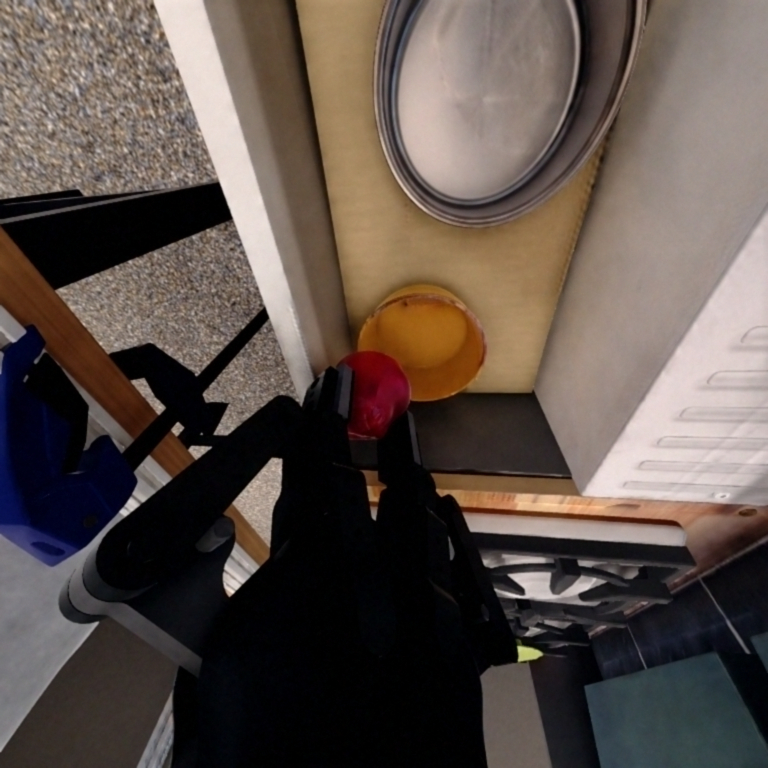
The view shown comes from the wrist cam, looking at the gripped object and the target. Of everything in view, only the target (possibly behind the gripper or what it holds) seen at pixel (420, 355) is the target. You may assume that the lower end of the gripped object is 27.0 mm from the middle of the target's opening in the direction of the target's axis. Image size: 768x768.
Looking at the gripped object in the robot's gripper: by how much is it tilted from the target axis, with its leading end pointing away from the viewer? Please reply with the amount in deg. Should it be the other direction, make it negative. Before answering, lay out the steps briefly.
Leading end at (370, 381)
30 mm back along its center line: (361, 415)
If it were straight, that would be at (361, 418)
The difference has a component of 3.7 px toward the viewer
At about 1.35 px/mm, that's 3.7 / 1.35 = 2.7 mm
Its rear end leans asin(2.7 / 30) = 5° that way, so its leading end points away from the viewer
Answer: 5

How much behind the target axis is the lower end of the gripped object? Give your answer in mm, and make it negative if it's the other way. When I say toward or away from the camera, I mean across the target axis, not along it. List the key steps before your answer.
Leading end at (370, 381), target at (420, 355)
Gap along the axis ≈ 27.0 mm
Pushed straight in, it lands at (376, 355)
Its miss has a component of 5.3 px away from the viewer
Scale that way ≈ 1.27 px/mm
Offset = 5.3 / 1.27 = 4.2 mm
Answer: 4.2

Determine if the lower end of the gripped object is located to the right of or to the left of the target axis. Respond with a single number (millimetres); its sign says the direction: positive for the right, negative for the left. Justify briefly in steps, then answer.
Leading end at (370, 381), target at (420, 355)
Gap along the axis ≈ 27.0 mm
Pushed straight in, it lands at (376, 355)
Its miss has a component of 44.1 px to the left
Scale that way ≈ 1.53 px/mm
Offset = 44.1 / 1.53 = 28.8 mm
Answer: -28.8

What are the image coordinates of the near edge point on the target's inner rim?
(431, 297)

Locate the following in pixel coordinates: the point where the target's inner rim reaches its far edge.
(412, 399)

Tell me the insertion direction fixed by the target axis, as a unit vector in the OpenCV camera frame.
[0.11, -0.64, 0.76]

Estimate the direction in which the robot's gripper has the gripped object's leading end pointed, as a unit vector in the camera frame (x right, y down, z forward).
[0.11, -0.57, 0.82]

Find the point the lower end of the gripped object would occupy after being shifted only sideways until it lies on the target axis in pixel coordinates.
(420, 381)
